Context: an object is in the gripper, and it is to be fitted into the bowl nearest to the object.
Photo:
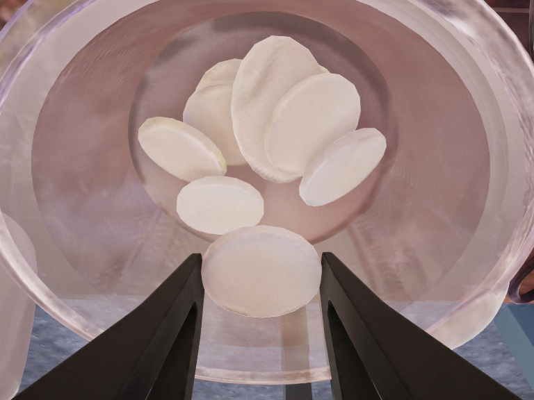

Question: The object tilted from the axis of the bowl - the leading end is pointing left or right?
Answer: Left
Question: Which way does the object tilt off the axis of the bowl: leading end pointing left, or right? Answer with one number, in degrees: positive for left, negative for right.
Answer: 3
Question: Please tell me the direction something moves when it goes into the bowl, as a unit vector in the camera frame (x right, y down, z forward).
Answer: [0.01, -0.61, 0.79]
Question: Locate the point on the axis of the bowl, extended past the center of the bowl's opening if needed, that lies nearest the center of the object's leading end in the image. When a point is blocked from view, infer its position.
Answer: (259, 266)
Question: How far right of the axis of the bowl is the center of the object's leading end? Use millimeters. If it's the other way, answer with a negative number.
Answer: 0.8
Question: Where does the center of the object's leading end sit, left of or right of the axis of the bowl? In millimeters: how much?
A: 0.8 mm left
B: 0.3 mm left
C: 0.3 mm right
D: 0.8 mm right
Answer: D
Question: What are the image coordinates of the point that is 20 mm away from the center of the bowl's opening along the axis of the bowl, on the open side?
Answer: (258, 312)
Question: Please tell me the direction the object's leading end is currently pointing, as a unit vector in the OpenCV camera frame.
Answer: [-0.05, -0.60, 0.80]
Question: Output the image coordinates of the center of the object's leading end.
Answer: (261, 269)
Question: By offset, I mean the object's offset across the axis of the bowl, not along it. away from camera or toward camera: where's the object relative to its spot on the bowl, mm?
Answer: away from camera, 1.4 mm
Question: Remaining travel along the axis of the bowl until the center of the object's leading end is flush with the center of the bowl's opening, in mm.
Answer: 2.4 mm
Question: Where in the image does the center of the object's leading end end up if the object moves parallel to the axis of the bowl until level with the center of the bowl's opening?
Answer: (262, 264)
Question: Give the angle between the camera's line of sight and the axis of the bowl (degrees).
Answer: 48°
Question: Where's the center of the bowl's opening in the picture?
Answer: (259, 261)
